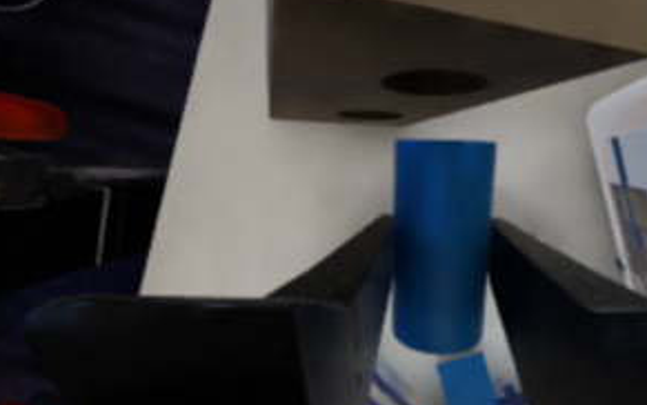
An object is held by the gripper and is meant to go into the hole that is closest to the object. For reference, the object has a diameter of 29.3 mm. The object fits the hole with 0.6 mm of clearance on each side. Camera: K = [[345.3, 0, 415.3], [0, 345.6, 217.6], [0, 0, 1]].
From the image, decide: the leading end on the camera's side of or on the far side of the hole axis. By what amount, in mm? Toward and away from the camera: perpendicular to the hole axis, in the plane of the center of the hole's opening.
Hard to tell from this view: probably between 7.0 mm to the camera's side and 5.0 mm to the far side. A closer look or another angle would help.
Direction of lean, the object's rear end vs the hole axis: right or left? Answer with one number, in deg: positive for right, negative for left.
-1
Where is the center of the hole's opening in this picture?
[434, 84]
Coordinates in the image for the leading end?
[445, 140]
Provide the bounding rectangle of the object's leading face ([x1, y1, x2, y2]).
[394, 139, 497, 142]
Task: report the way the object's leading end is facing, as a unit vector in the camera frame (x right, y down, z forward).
[0.03, -0.98, -0.21]
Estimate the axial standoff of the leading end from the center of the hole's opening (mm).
15.3
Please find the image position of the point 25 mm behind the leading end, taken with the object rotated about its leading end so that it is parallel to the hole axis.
[443, 226]
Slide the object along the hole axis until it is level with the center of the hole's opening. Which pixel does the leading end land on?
[446, 85]
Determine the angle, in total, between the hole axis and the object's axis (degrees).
4
